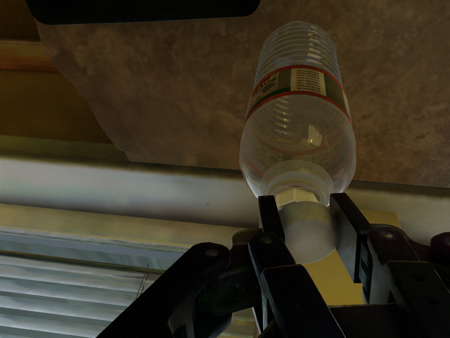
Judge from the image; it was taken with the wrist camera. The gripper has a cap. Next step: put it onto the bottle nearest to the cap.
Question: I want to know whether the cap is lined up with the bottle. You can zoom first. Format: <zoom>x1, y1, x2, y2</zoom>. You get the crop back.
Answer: <zoom>250, 160, 370, 280</zoom>
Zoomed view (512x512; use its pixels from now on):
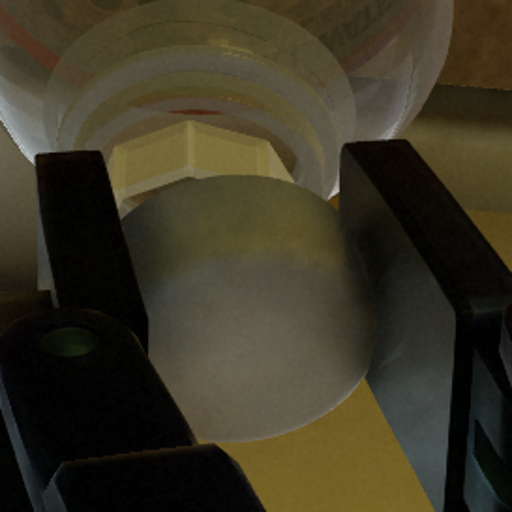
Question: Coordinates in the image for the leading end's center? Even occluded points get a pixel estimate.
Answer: [223, 279]
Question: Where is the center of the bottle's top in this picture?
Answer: [195, 245]
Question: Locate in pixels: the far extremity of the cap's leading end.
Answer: [225, 378]
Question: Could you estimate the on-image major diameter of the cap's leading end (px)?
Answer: 273 px
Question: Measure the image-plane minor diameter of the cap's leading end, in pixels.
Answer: 202 px
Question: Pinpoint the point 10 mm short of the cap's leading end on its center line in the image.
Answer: [240, 347]
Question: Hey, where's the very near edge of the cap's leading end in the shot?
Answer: [222, 172]
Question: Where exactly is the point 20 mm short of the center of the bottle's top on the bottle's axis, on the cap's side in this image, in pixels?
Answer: [194, 391]
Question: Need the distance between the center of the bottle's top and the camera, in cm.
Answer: 17.9 cm
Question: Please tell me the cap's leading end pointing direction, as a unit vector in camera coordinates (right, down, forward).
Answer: [0.00, -0.54, 0.84]
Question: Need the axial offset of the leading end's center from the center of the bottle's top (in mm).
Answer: 5 mm
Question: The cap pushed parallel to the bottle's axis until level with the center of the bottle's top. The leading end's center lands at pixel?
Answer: [223, 242]
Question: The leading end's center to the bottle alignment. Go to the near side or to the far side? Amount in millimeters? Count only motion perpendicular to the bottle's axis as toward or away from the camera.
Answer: far side, 1 mm
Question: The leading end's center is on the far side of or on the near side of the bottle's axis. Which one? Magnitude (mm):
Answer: near side, 1 mm
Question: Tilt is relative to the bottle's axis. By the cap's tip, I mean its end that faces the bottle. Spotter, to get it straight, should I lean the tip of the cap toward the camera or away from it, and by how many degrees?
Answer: Toward the camera, 5°
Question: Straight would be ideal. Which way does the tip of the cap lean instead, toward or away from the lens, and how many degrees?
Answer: Away from the lens, 5°
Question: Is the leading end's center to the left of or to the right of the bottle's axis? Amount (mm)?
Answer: right, 3 mm
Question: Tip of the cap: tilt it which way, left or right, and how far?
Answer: 9° to the right
